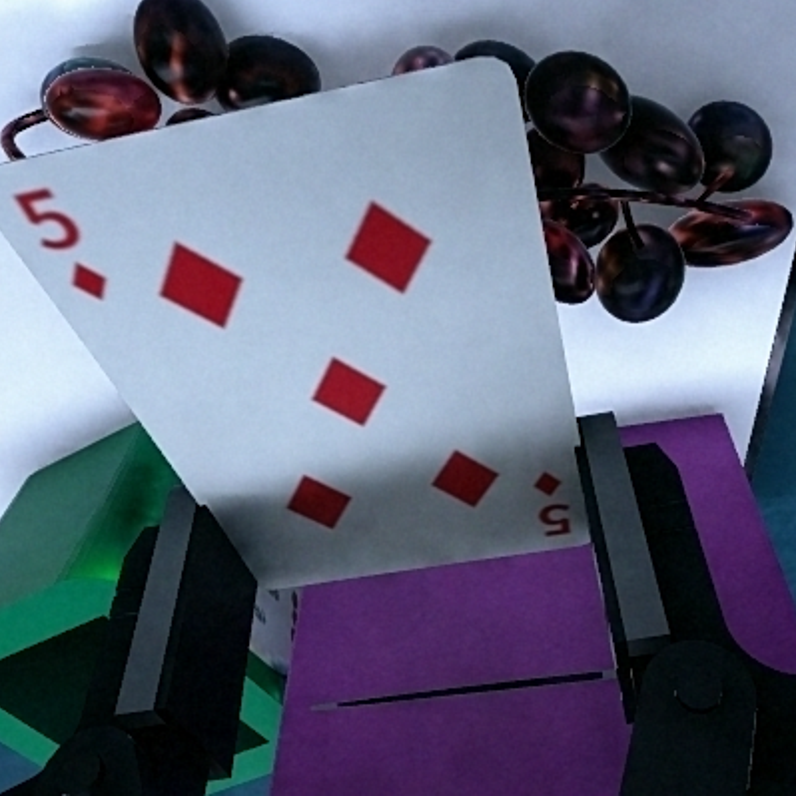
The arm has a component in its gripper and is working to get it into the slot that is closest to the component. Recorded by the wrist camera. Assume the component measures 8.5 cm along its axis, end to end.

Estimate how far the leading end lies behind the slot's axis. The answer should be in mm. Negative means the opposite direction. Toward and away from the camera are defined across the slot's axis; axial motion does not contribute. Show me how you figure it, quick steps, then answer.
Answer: Leading end at [424, 567], slot at [467, 689]
Gap along the axis ≈ 57.4 mm
Pushed straight in, it lands at [479, 752]
Its miss has a component of 62.9 px toward the viewer
Scale that way ≈ 4.54 px/mm
Offset = 62.9 / 4.54 = 13.9 mm
Answer: -13.9

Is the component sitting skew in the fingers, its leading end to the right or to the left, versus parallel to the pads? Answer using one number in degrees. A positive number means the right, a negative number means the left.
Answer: 0

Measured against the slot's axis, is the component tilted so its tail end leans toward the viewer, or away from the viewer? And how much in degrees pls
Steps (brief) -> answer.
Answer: If it were straight, the component would be seen about 40° from end-on
It's seen about 33° from end-on
Its tail end leans 40 - 33 = 7° toward the viewer, so its leading end points away from the viewer
Answer: 7 deg toward

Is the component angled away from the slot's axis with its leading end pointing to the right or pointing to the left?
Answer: Right
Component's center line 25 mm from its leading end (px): [385, 476]
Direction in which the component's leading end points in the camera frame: [0.20, 0.71, 0.68]
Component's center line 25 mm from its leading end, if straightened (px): [392, 457]
